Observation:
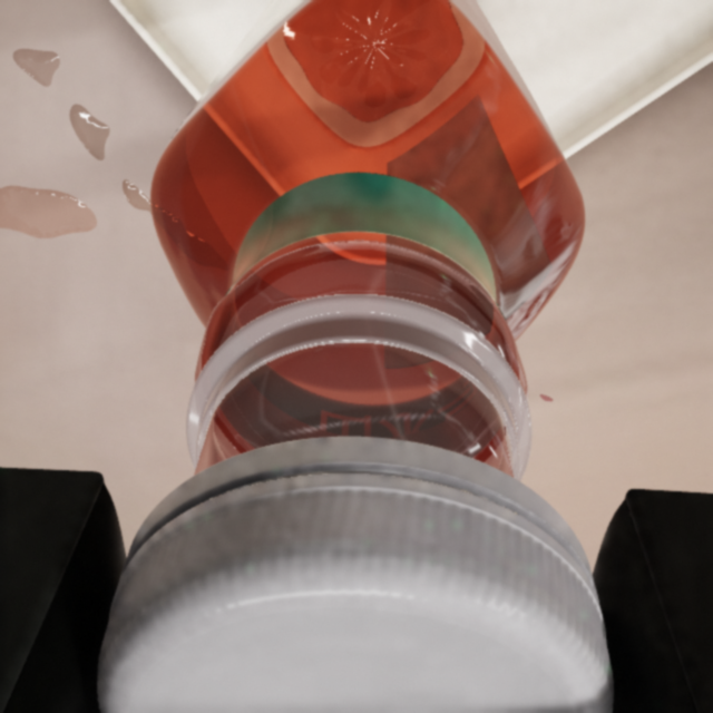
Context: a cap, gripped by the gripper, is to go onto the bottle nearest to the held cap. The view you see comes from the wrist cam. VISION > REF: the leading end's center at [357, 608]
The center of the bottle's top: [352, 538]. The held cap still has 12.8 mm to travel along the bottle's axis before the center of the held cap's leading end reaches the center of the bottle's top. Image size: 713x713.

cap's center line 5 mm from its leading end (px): [355, 659]
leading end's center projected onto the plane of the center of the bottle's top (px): [361, 503]
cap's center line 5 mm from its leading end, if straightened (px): [355, 658]

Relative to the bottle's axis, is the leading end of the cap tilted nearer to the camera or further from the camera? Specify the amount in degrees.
1° nearer

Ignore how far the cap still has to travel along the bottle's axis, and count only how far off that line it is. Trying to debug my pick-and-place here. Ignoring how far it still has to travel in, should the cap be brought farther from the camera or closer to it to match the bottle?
Farther

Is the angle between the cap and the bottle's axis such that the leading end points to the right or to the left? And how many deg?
0°
